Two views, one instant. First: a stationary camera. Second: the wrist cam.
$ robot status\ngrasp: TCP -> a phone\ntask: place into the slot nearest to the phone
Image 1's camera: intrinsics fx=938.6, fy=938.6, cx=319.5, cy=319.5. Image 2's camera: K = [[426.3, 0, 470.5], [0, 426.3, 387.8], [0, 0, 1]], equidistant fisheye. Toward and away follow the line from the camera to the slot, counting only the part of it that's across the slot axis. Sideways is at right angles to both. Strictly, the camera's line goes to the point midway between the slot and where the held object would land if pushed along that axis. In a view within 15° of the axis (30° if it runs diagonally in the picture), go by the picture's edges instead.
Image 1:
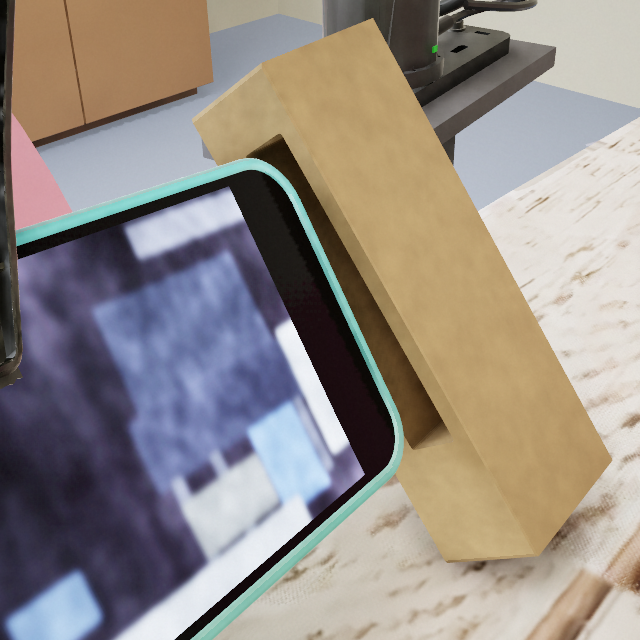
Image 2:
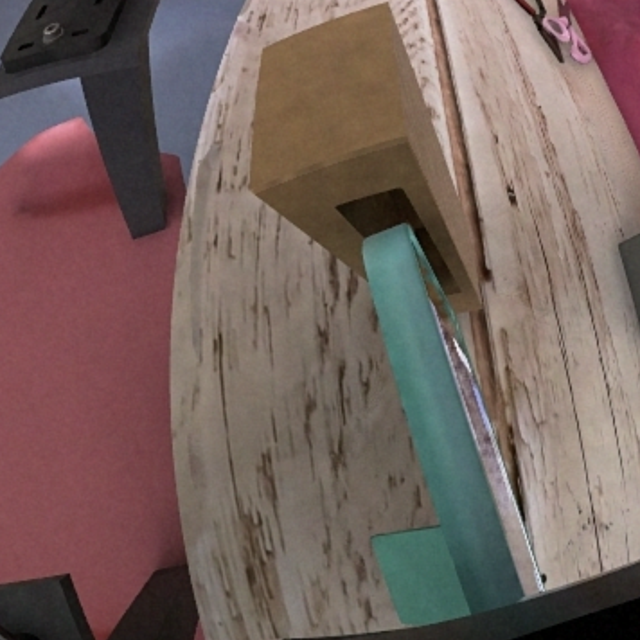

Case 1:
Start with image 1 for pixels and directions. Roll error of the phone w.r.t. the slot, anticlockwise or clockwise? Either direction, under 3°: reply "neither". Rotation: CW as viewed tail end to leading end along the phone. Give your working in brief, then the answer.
Across its leading end, its midline runs from (275, 183) to (390, 431)
Matched to the slot, that would run from (272, 185) to (393, 430)
So it's rolled about 2° clockwise
Answer: neither
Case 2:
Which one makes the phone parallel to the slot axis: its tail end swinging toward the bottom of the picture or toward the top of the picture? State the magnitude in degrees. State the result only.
4° down
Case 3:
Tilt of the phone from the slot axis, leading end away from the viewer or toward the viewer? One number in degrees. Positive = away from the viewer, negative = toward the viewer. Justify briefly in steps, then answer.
If it were straight, the phone would be seen about 49° from end-on
It's seen about 39° from end-on
Its tail end leans 49 - 39 = 10° toward the viewer, so its leading end points away from the viewer
Answer: 10
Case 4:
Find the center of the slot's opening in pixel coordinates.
(349, 298)
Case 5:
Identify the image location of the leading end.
(333, 308)
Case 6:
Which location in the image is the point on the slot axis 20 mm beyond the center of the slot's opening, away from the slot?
(295, 337)
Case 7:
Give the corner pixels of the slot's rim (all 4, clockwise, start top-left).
(244, 157), (280, 132), (454, 441), (411, 450)
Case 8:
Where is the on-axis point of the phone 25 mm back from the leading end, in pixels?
(269, 345)
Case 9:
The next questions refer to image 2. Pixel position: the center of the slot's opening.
(416, 261)
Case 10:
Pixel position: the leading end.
(417, 279)
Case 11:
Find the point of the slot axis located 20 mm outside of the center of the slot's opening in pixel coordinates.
(426, 327)
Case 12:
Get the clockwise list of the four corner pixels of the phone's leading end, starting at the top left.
(362, 233), (405, 216), (452, 307), (425, 317)
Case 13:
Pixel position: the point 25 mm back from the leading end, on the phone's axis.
(443, 359)
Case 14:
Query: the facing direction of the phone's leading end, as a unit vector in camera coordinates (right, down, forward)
[-0.30, -0.94, 0.16]
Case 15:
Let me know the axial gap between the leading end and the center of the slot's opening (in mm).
5.6
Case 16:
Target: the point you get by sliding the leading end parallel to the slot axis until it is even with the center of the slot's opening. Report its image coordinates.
(415, 261)
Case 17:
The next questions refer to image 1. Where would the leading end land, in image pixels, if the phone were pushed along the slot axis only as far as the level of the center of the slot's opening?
(348, 298)
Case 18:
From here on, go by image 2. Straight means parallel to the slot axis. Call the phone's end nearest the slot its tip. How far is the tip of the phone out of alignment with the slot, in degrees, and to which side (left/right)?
7 degrees, left
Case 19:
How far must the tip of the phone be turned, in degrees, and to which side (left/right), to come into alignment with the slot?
7 degrees, right
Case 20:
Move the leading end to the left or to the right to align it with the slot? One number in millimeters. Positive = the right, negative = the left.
0.3
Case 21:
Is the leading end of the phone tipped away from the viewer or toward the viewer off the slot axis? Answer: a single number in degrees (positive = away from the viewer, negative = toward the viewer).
7
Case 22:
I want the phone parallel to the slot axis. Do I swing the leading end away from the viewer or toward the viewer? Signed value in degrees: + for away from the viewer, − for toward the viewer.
-7
